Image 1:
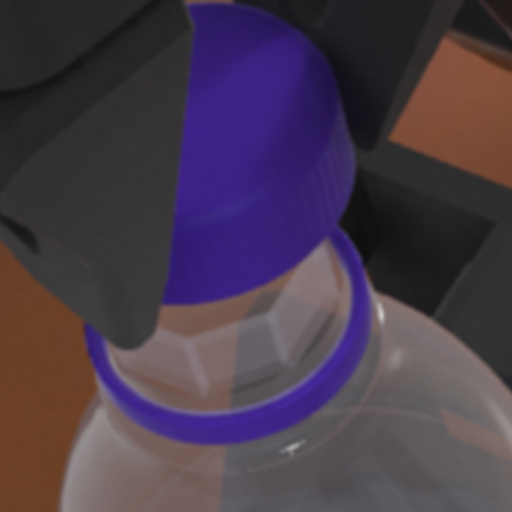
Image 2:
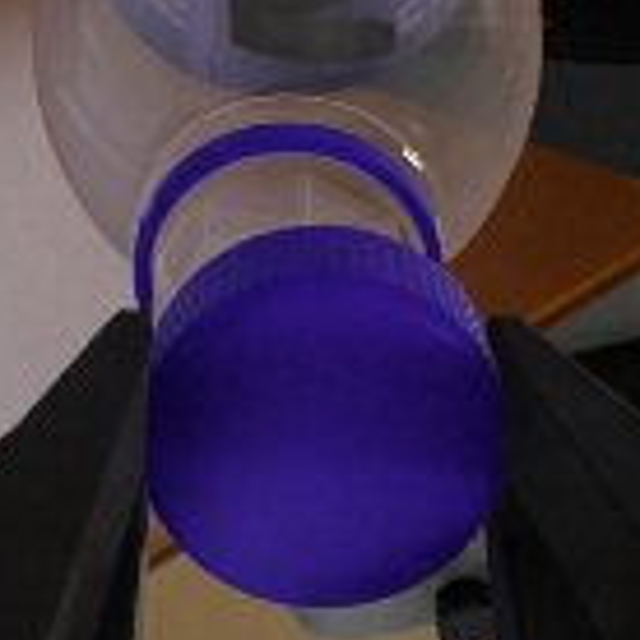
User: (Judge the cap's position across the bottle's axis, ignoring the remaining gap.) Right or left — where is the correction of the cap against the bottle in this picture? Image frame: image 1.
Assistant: Left

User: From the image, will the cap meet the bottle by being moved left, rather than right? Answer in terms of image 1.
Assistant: Yes

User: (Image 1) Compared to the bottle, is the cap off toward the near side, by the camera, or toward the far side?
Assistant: Toward the far side, 1 mm.

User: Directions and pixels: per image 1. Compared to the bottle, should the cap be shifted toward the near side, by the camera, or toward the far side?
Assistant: Toward the near side, 1 mm.

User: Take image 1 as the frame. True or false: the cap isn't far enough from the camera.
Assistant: False

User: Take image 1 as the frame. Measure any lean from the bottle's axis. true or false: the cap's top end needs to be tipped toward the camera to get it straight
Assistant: true

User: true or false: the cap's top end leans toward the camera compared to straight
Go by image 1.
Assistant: false
